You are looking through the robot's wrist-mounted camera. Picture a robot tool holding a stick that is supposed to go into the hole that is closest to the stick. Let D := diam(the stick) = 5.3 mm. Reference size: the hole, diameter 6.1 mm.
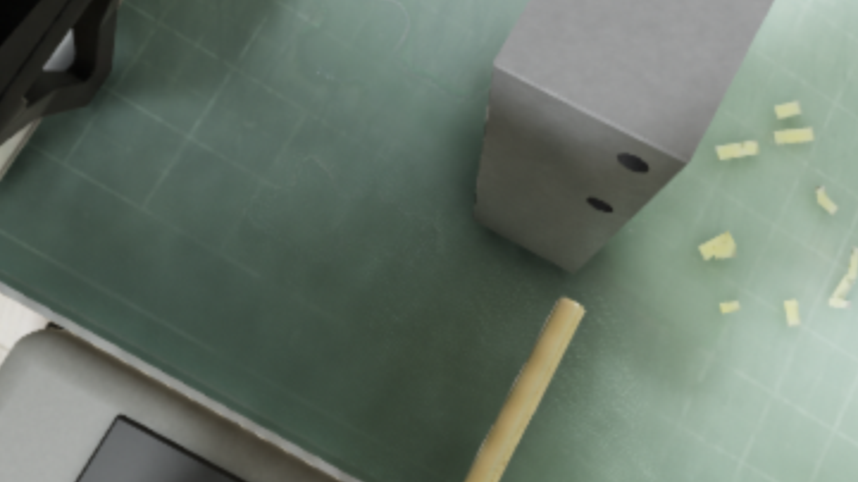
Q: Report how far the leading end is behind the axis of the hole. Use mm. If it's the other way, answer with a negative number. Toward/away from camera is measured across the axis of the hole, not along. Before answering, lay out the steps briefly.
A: Leading end at (572, 303), hole at (632, 163)
Gap along the axis ≈ 26.0 mm
Pushed straight in, it lands at (635, 184)
Its miss has a component of 18.7 px away from the viewer
Scale that way ≈ 2.23 px/mm
Offset = 18.7 / 2.23 = 8.4 mm
=> +8.4
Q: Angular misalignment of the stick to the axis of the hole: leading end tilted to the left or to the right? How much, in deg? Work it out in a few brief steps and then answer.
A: Leading end at (572, 303)
30 mm back along its center line: (496, 450)
If it were straight, that would be at (494, 448)
The difference has a component of 2.3 px to the right
At about 5.74 px/mm, that's 2.3 / 5.74 = 0.4 mm
Its back end leans asin(0.4 / 30) = 1° that way, so its leading end points to the left
=> Left, 1°
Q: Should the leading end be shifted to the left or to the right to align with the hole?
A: Left
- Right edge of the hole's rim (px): (649, 170)
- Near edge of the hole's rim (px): (636, 156)
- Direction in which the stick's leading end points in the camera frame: [0.48, -0.86, 0.17]
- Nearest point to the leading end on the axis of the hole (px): (565, 288)
